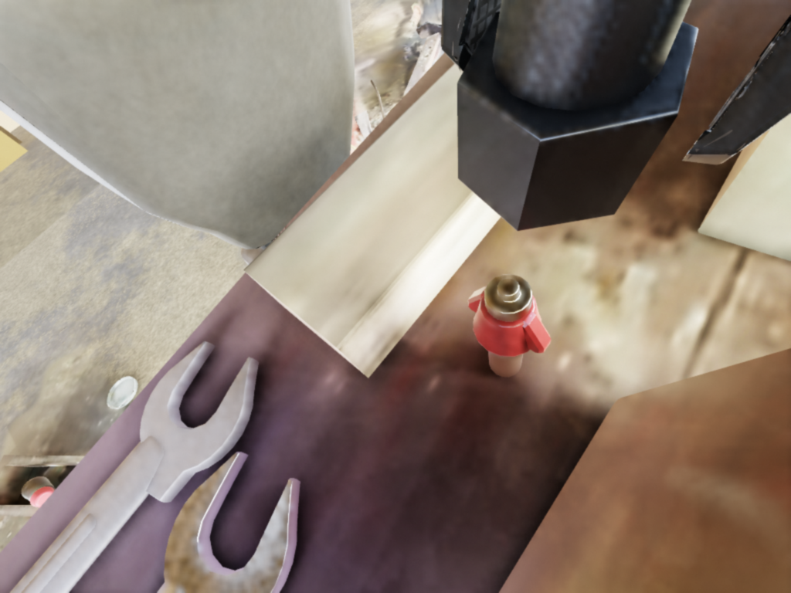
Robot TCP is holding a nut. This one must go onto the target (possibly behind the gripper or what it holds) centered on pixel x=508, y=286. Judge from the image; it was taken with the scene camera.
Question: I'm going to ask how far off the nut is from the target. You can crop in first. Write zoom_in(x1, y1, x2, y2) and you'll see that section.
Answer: zoom_in(321, 0, 791, 470)
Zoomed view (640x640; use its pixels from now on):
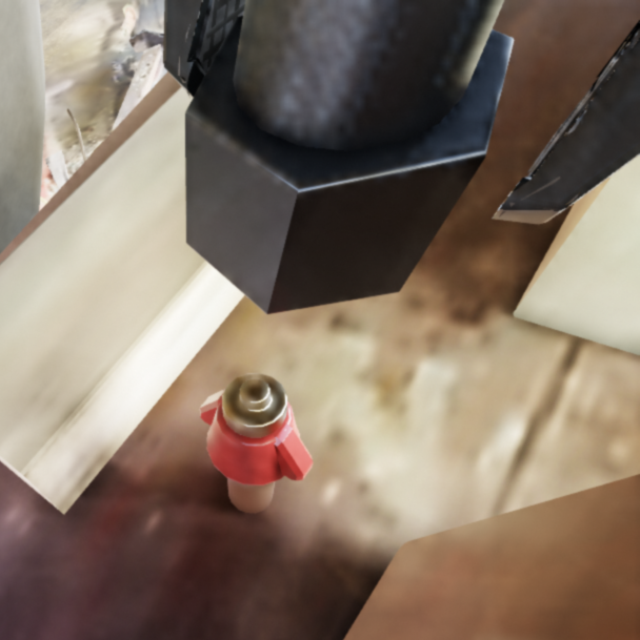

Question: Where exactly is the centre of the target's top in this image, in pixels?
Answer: (255, 389)

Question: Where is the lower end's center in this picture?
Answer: (302, 224)

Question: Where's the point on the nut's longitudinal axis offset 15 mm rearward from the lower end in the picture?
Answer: (341, 86)

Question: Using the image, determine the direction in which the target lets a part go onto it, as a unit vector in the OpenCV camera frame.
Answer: [0.24, 0.49, 0.84]

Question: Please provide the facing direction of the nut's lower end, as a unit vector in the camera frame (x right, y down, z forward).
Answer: [0.17, 0.40, 0.90]

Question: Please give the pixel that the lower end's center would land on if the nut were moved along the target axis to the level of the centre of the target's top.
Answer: (280, 384)

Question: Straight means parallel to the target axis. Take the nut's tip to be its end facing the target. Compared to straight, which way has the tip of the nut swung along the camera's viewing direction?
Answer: Away from the camera

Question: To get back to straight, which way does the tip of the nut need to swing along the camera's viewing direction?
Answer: Toward the camera

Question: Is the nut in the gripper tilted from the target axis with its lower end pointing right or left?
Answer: Left

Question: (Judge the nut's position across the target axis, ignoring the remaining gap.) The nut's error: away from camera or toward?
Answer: Away from the camera.

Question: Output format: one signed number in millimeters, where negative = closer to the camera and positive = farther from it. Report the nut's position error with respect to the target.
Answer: 1
